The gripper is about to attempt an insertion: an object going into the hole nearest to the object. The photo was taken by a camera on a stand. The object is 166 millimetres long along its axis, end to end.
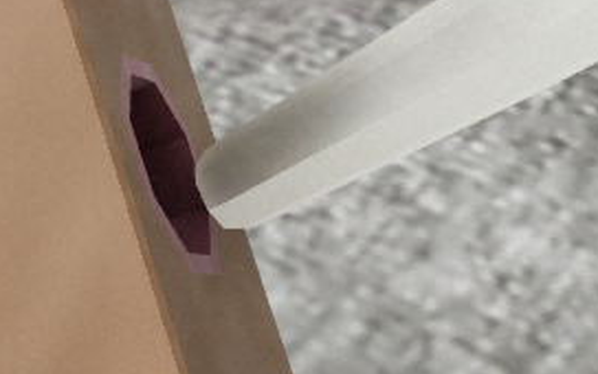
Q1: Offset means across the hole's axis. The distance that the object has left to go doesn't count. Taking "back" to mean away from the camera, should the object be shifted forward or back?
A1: forward

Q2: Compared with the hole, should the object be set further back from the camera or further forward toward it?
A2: Further forward

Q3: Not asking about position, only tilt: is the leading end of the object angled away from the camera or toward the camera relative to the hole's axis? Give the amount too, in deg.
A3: 6° away

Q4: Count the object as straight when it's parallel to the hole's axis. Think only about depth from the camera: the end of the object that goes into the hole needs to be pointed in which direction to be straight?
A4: Toward the camera

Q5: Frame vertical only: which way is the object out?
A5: Toward the bottom

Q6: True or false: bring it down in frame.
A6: False

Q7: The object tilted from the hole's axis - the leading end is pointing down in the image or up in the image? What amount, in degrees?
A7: 8° down

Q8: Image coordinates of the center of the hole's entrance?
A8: x=170, y=164

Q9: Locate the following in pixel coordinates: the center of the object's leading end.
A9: x=215, y=197

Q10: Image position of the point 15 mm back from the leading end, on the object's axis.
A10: x=372, y=108

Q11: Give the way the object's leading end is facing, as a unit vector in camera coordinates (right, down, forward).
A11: [-0.80, 0.51, 0.30]

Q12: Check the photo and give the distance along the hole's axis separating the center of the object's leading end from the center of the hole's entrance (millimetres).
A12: 1.7

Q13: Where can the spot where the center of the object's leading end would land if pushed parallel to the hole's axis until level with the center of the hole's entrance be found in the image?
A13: x=196, y=204
